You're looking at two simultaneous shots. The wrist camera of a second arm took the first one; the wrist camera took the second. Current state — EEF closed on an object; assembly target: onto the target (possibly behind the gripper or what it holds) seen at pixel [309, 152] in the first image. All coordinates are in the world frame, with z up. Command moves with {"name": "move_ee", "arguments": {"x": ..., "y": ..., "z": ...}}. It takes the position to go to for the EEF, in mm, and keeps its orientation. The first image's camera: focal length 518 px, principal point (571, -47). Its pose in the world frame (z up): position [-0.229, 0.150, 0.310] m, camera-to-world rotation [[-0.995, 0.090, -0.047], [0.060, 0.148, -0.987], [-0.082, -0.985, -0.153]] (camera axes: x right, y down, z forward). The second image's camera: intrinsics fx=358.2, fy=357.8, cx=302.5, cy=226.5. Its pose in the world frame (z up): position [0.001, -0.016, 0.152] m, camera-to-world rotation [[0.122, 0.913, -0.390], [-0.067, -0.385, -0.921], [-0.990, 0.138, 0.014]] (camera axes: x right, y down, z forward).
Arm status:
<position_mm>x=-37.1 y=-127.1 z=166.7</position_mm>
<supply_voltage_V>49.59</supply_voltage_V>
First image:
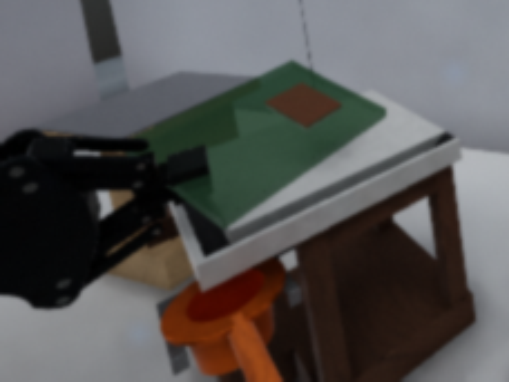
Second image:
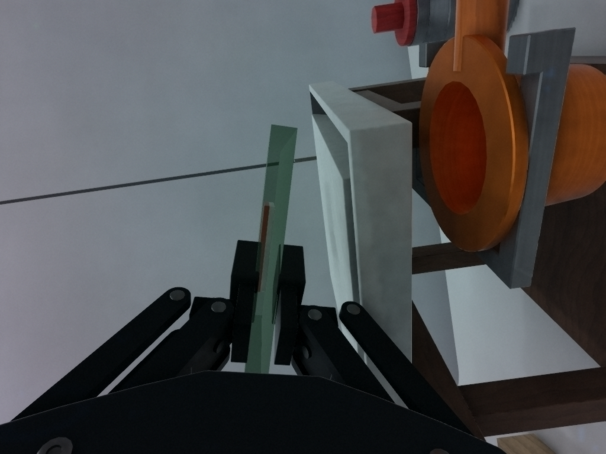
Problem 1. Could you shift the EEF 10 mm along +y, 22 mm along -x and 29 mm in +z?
{"name": "move_ee", "arguments": {"x": -59.1, "y": -117.1, "z": 195.7}}
